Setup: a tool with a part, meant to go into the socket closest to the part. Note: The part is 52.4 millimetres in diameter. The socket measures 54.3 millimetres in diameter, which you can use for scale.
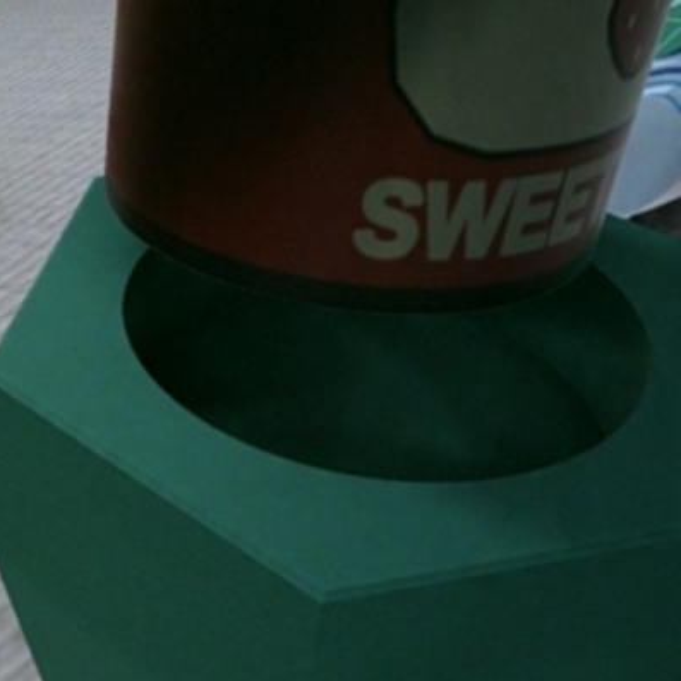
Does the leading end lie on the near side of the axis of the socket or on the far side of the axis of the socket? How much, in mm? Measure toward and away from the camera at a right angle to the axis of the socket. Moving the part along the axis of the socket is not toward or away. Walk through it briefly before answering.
Leading end at (341, 203), socket at (377, 312)
Gap along the axis ≈ 7.0 mm
Pushed straight in, it lands at (333, 257)
Its miss has a component of 48.7 px to the far side
Scale that way ≈ 4.89 px/mm
Offset = 48.7 / 4.89 = 10.0 mm
=> Far side, 10.0 mm
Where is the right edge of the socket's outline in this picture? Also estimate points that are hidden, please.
(651, 349)
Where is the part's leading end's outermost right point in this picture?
(592, 239)
